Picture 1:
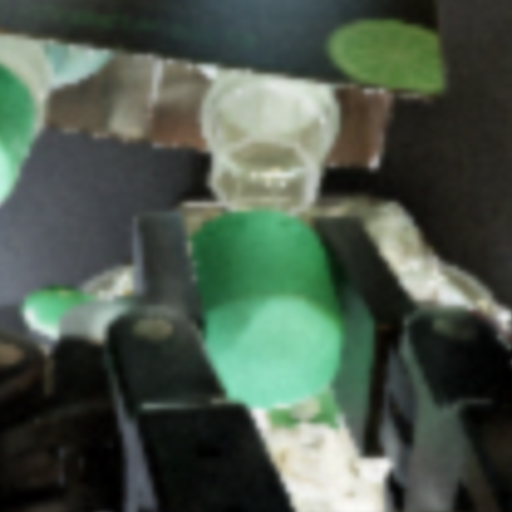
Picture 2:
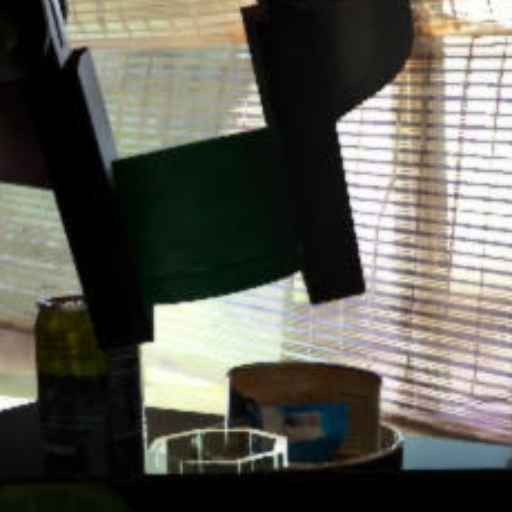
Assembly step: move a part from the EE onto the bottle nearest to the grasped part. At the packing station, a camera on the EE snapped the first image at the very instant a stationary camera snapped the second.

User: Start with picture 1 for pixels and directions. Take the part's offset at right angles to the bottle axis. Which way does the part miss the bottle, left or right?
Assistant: left
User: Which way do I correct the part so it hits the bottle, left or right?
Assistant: right
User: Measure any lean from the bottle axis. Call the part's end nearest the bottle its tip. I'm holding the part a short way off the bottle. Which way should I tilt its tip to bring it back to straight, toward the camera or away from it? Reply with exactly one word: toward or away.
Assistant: toward
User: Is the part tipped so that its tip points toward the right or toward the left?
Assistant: Its tip points toward the left.
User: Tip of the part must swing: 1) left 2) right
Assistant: 2
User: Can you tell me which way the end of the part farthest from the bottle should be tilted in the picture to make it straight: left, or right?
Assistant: Left
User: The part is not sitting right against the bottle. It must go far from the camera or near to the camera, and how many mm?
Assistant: Near to the camera, by 1.8 mm.
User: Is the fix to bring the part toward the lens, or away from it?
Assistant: Toward the lens, 1.8 mm.
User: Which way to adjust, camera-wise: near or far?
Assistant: Near.
